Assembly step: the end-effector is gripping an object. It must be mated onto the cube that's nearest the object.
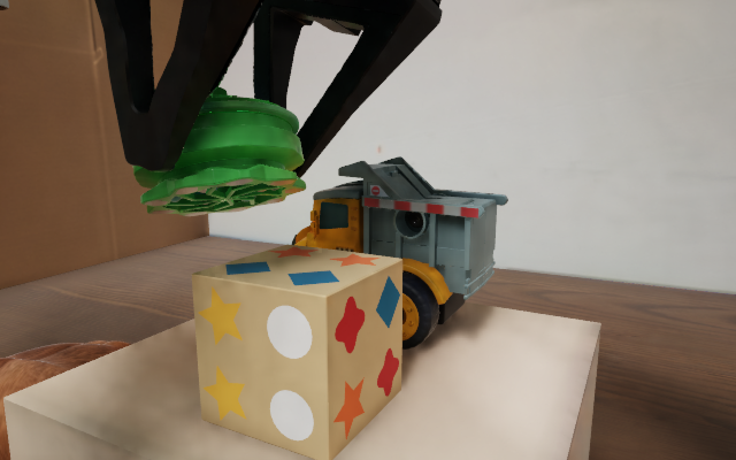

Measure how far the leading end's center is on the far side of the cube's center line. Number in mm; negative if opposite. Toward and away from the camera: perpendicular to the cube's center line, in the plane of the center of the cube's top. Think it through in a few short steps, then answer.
Leading end at [227, 199], cube at [302, 263]
Gap along the axis ≈ 21.8 mm
Pushed straight on, it lands at [230, 268]
Its miss has a component of 1.7 px to the near side
Scale that way ≈ 0.78 px/mm
Offset = 1.7 / 0.78 = 2.2 mm
=> -2.2
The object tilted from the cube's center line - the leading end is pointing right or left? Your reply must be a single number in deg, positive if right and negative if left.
7
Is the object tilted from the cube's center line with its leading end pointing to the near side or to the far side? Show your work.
If it were straight, the object would be seen about 83° from end-on
It's seen about 102° from end-on
Its back end leans 102 - 83 = 19° to the far side, so its leading end points to the near side
=> Near side
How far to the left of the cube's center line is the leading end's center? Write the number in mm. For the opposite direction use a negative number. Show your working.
Leading end at [227, 199], cube at [302, 263]
Gap along the axis ≈ 21.8 mm
Pushed straight on, it lands at [230, 268]
Its miss has a component of 72.4 px left
Scale that way ≈ 3.19 px/mm
Offset = 72.4 / 3.19 = 22.7 mm
=> 22.7
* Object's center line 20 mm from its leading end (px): [217, 136]
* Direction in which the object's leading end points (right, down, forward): [0.18, 0.98, -0.10]
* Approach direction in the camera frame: [0.00, 0.98, 0.19]
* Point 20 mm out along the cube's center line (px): [301, 202]
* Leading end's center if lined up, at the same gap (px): [301, 196]
